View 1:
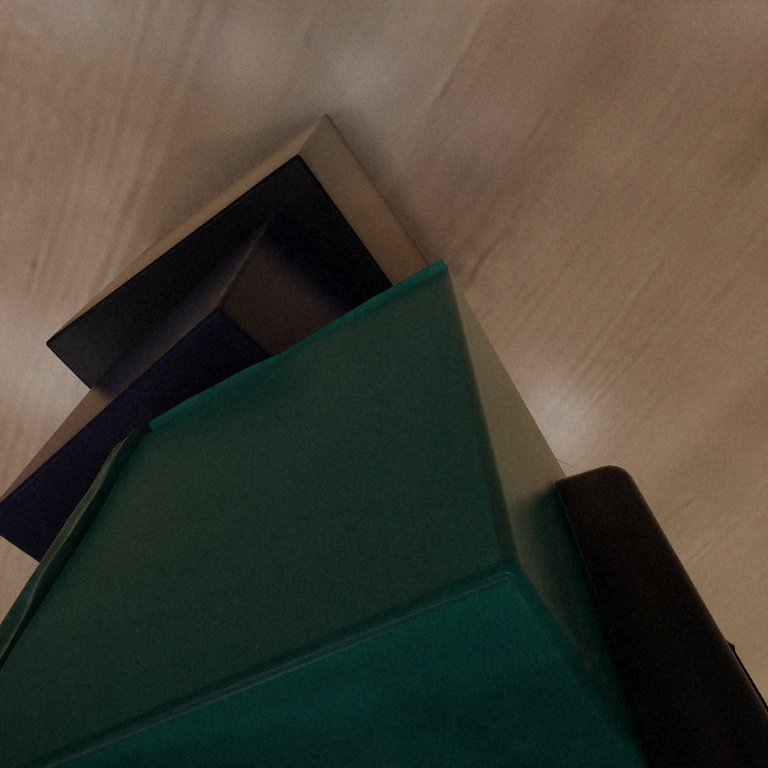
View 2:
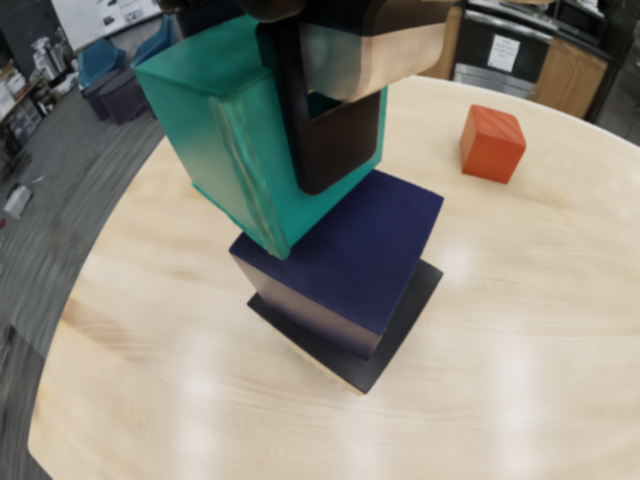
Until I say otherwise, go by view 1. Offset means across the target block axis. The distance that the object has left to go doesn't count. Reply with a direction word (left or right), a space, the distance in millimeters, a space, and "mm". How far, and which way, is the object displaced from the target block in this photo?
right 17 mm

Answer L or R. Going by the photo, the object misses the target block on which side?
R

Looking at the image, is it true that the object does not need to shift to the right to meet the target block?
Yes

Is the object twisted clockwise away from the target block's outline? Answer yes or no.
Yes

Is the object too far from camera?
No

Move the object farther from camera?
Yes

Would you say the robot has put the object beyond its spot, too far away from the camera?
No

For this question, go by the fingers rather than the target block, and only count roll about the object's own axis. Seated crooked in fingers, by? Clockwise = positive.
-10°

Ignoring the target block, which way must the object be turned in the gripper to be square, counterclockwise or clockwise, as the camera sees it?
It must be turned clockwise in the gripper.
